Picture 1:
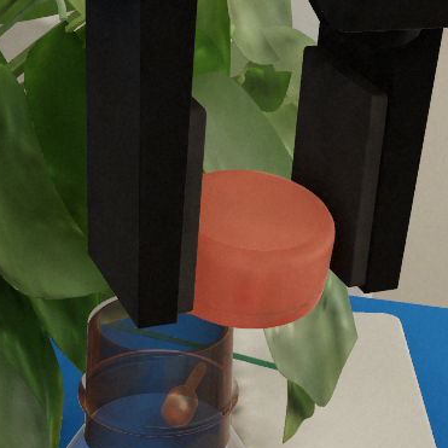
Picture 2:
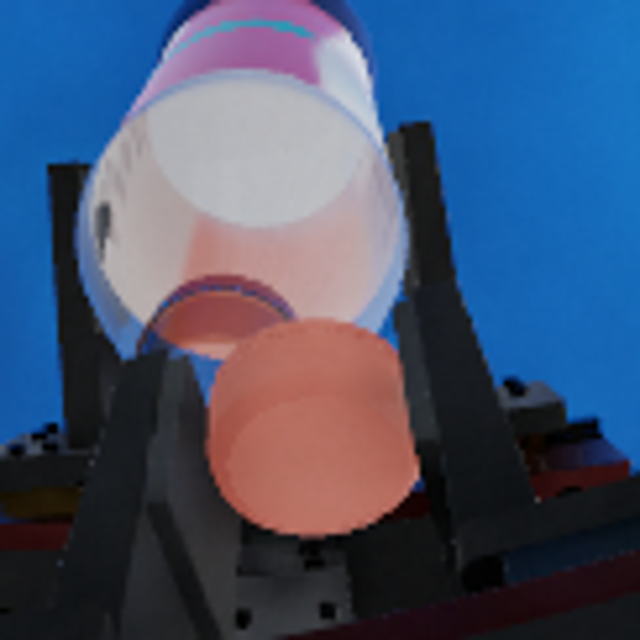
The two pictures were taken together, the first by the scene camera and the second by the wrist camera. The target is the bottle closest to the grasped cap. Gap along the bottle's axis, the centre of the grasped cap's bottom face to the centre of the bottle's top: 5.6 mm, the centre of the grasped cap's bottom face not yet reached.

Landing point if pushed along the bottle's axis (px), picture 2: [312, 380]
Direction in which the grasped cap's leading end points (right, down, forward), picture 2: [-0.03, -0.37, 0.93]
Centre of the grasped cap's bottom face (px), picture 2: [312, 397]
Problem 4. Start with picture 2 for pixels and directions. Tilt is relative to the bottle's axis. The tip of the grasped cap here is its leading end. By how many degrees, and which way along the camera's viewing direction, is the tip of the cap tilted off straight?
11° toward the camera
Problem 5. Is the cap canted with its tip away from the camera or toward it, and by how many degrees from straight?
Tip toward the camera, 11°
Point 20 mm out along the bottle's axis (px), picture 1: [166, 216]
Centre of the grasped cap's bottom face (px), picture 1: [241, 278]
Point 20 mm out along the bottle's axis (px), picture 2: [207, 479]
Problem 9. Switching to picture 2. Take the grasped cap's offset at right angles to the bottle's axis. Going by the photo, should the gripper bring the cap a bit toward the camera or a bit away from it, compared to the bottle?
A bit away from the camera, 6.1 mm.
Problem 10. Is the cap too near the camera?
Yes
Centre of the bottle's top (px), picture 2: [216, 410]
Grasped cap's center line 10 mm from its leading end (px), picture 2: [316, 442]
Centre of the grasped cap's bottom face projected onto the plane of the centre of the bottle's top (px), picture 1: [239, 306]
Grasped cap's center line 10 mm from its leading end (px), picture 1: [248, 232]
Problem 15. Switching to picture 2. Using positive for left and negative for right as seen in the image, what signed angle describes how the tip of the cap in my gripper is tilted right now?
3°
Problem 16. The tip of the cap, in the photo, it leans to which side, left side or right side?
left
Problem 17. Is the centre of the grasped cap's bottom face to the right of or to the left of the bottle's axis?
Right
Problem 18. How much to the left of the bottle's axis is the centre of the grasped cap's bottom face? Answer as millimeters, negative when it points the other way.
-14.1
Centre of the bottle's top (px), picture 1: [161, 321]
